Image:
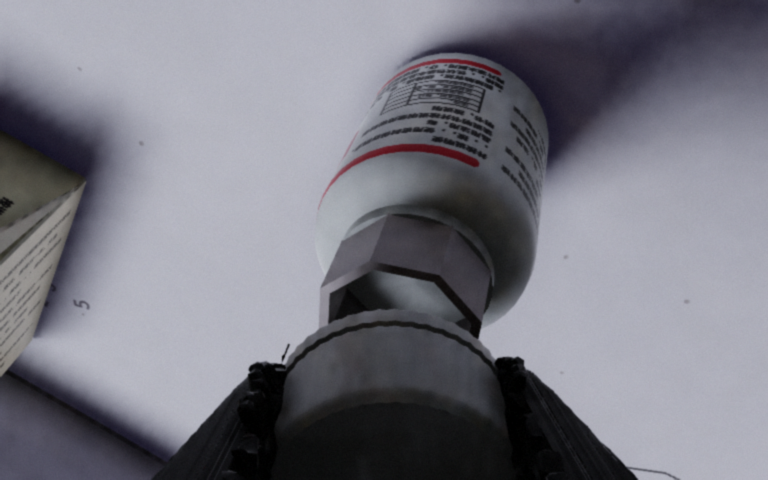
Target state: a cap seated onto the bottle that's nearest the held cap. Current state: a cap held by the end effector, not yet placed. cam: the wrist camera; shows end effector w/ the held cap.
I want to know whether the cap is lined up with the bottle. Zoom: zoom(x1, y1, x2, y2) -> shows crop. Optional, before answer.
zoom(270, 110, 640, 480)
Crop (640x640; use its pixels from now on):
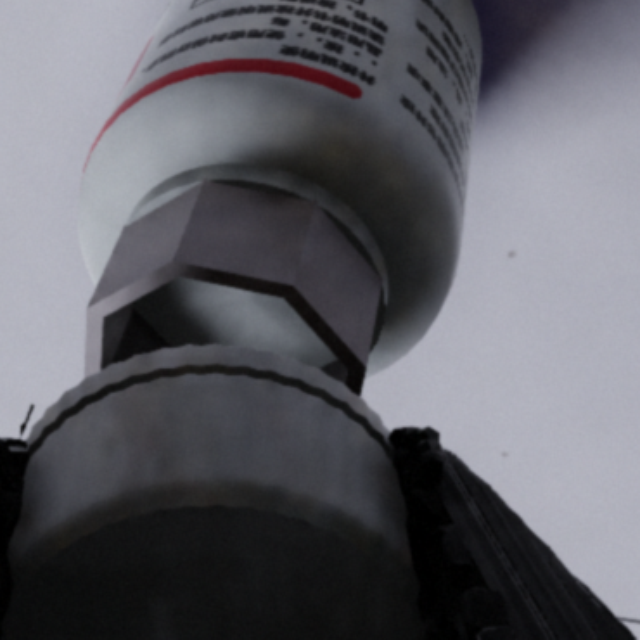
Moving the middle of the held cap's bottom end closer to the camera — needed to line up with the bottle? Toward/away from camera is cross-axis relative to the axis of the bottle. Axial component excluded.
yes
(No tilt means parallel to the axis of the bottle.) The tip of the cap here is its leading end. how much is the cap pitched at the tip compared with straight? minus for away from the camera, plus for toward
-9°
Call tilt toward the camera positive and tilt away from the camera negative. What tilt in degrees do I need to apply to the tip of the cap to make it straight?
+9°
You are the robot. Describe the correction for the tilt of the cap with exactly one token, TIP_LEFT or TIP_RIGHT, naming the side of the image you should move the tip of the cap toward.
TIP_RIGHT
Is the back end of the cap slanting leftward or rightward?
It slants rightward.
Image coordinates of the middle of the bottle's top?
(219, 380)
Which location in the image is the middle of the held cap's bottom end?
(209, 502)
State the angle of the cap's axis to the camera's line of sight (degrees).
42°
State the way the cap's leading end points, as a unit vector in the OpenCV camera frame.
[0.00, -0.51, 0.86]
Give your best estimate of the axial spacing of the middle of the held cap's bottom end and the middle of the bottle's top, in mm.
11 mm
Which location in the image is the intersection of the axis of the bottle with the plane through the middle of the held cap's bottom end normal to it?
(187, 481)
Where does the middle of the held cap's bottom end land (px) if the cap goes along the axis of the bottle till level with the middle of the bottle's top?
(238, 399)
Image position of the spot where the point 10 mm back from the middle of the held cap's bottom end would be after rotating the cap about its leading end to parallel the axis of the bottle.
(178, 609)
